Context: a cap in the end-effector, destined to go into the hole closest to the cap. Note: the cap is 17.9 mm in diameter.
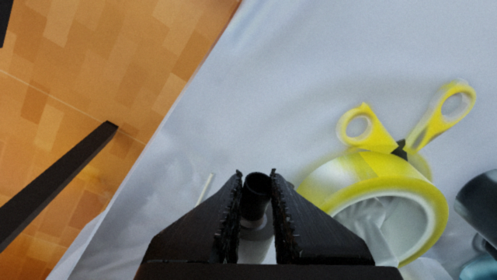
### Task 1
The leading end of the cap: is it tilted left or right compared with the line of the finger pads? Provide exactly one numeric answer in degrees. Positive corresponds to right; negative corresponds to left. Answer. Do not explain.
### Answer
-13
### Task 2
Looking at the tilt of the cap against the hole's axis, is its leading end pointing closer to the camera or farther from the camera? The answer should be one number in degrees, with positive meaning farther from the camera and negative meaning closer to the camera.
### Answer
8
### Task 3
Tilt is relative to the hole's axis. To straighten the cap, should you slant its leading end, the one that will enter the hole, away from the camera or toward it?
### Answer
toward
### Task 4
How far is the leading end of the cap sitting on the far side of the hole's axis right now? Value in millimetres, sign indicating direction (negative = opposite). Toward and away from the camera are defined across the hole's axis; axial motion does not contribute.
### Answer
2
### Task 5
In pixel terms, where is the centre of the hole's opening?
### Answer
(248, 215)
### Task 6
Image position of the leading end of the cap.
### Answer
(250, 209)
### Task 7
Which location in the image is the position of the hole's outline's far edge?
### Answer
(252, 205)
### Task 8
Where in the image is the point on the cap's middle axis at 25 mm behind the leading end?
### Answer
(259, 183)
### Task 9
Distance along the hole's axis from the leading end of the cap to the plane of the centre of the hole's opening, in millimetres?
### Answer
3 mm
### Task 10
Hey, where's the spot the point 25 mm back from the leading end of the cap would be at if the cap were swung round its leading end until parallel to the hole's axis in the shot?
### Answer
(260, 179)
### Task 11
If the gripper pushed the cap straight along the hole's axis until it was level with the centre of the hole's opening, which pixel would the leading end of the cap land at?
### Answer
(249, 213)
